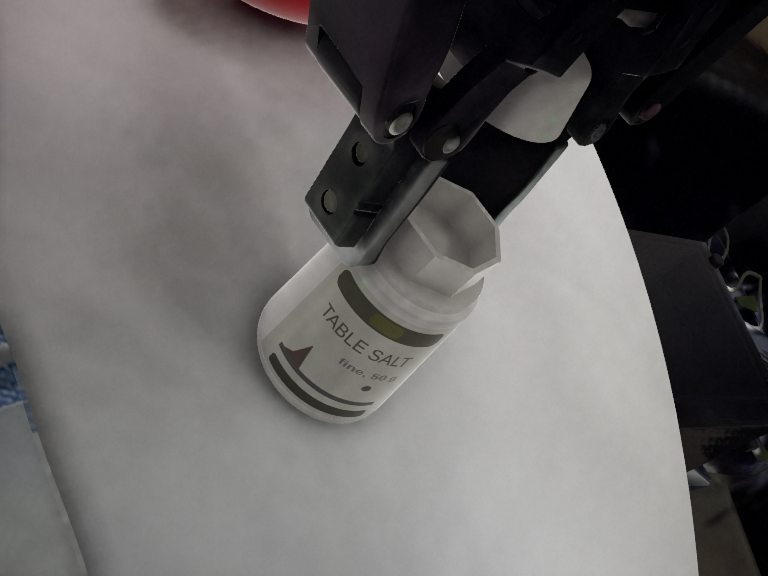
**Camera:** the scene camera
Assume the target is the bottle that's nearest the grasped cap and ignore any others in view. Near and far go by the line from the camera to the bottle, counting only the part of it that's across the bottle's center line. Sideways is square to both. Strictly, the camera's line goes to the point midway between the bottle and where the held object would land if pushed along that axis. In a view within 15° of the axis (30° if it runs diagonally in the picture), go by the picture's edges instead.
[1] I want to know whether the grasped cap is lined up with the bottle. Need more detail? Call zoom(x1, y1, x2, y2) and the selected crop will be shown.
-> zoom(230, 0, 630, 400)
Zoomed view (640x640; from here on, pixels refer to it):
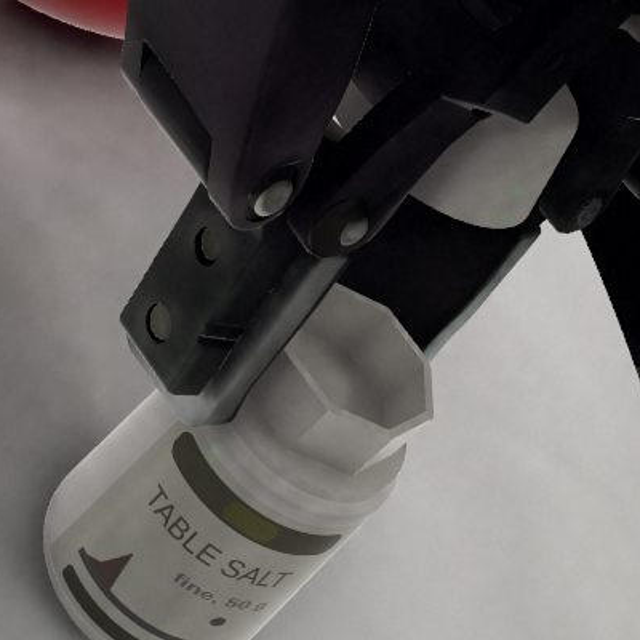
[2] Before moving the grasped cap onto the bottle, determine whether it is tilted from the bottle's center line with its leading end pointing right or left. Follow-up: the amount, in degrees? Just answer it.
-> 6 degrees right
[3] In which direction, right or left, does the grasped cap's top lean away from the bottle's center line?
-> Left
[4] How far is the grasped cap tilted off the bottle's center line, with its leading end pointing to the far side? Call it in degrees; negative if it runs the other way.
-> -3
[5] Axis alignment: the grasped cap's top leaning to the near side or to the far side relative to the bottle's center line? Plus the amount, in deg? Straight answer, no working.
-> 3 degrees to the far side
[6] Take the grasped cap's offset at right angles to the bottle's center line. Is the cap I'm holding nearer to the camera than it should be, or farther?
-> It's farther than it should be.
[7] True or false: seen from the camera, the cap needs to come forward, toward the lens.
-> True
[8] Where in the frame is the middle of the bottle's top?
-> (359, 356)
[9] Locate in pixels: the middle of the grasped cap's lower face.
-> (430, 139)
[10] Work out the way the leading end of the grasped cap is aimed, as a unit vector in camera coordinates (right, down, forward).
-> [-0.46, 0.62, 0.64]
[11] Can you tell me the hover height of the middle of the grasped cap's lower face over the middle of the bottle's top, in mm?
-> 28
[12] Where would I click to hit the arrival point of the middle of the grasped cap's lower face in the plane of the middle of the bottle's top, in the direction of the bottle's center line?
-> (315, 269)
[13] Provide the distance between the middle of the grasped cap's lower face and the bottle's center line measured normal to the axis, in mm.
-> 16
